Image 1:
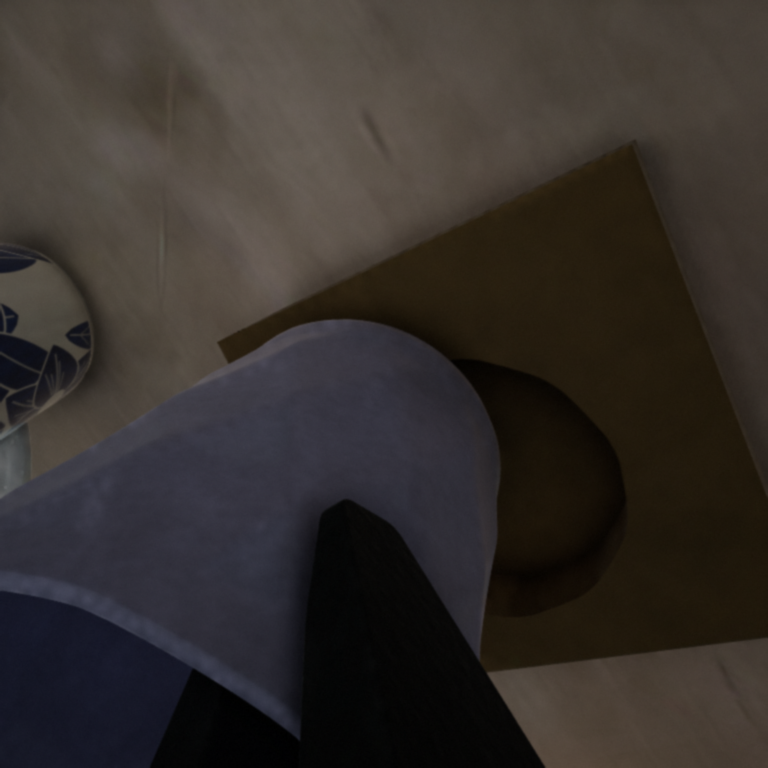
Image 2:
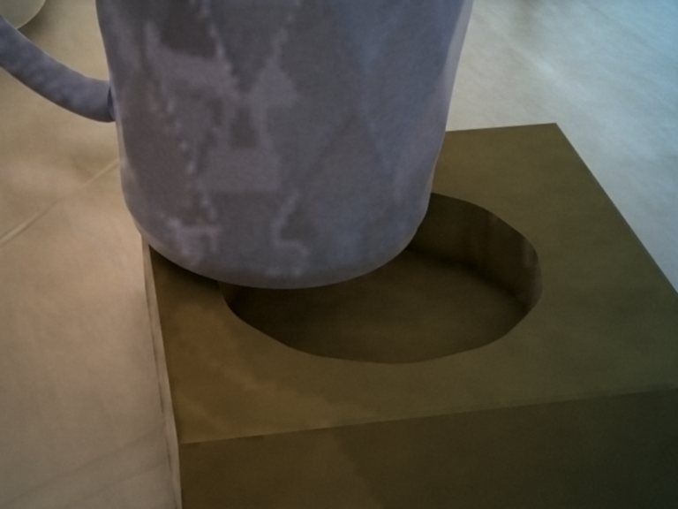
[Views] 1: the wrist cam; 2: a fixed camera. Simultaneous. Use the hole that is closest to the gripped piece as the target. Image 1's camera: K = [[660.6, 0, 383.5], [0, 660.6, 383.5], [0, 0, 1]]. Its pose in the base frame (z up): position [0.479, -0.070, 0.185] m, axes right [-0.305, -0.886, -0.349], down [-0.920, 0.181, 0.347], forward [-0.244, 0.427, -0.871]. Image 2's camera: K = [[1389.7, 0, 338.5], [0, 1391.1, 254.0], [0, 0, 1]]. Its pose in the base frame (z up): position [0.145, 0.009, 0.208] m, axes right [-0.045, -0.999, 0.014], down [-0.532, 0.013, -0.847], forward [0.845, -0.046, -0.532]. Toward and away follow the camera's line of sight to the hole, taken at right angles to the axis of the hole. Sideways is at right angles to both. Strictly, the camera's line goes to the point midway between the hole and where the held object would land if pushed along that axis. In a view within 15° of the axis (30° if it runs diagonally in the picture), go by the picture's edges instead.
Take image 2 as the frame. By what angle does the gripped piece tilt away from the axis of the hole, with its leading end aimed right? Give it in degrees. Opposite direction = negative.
-3

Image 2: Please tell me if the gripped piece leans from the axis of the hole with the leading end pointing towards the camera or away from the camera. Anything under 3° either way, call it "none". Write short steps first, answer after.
If it were straight, the gripped piece would be seen about 60° from end-on
It's seen about 56° from end-on
Its back end leans 60 - 56 = 4° towards the camera, so its leading end points away from the camera
=> away

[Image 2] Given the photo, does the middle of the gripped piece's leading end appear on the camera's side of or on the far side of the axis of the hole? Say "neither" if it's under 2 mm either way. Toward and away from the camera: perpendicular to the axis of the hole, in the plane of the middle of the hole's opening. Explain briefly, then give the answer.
Image 2: leading end at (275, 199), hole at (378, 265)
Image 1: leading end at (362, 446), hole at (474, 496)
Let g be the gap along the axis, d the offset away from image 2's camera, and s the offset to the right in image 2
s ≈ -23.6 mm
In image 2 it looks 14.6 mm out along the axis: 0.84 g + 0.54 d + 0.02 s = 14.6
In image 1 it looks 1.1 mm out along the axis: 0.54 g - 0.69 d - 0.48 s = 1.1
Solving: g = 5.6 mm, d = 19.2 mm
=> far side

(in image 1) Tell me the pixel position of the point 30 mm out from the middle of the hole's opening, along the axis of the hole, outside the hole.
(441, 566)

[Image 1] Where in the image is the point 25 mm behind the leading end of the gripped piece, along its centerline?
(326, 502)

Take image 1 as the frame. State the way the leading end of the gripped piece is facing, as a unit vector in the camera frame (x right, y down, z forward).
[0.28, -0.41, 0.87]

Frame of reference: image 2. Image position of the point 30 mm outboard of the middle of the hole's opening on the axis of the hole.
(382, 146)

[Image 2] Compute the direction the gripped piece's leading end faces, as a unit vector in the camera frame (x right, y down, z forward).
[-0.06, 0.80, 0.59]

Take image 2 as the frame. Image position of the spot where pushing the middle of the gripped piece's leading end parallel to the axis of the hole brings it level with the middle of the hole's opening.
(276, 220)

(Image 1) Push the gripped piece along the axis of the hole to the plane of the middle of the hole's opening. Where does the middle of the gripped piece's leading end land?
(370, 437)

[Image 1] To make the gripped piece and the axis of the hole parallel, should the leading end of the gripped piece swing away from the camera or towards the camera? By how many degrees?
1° away
